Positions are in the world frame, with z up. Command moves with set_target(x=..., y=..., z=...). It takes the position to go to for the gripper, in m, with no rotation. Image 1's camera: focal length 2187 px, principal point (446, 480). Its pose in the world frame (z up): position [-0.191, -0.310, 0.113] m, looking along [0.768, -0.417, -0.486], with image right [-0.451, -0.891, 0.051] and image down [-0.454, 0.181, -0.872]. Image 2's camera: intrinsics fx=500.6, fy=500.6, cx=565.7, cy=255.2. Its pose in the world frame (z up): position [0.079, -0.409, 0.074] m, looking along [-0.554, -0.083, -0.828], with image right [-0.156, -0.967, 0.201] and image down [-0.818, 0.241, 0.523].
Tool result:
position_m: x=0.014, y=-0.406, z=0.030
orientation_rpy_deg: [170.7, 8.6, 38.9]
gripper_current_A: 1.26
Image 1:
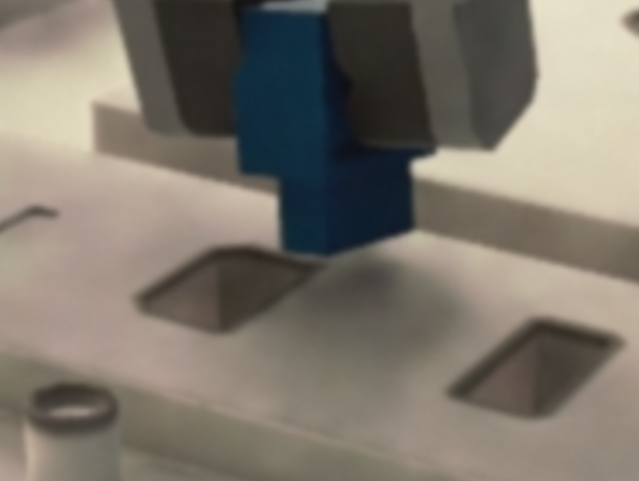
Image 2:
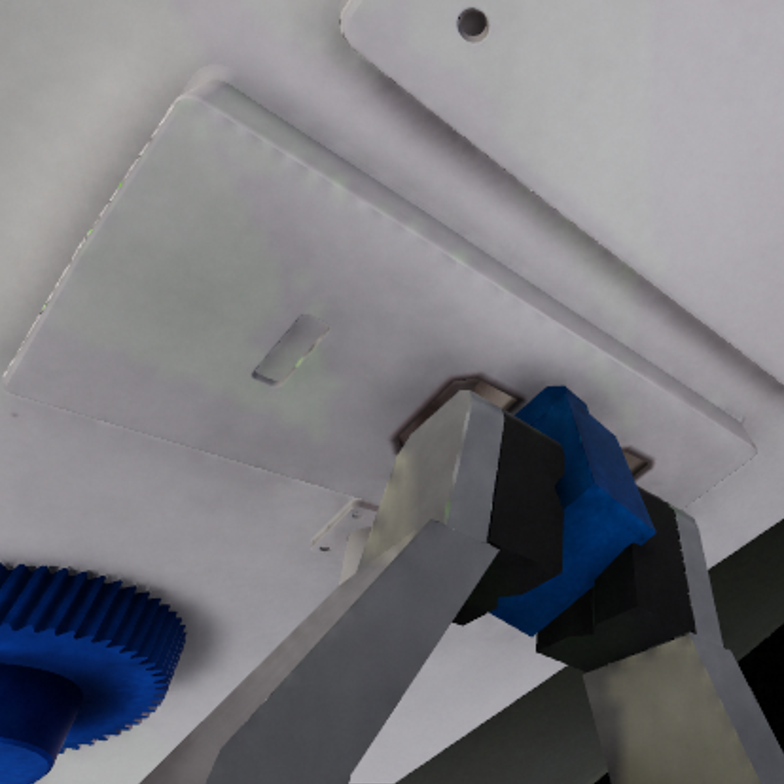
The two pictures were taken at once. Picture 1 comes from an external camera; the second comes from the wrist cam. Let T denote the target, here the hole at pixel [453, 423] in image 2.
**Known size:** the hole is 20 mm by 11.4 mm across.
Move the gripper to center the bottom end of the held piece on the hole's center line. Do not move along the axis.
set_target(x=0.015, y=-0.393, z=0.030)
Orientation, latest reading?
[170.7, 8.6, 38.9]
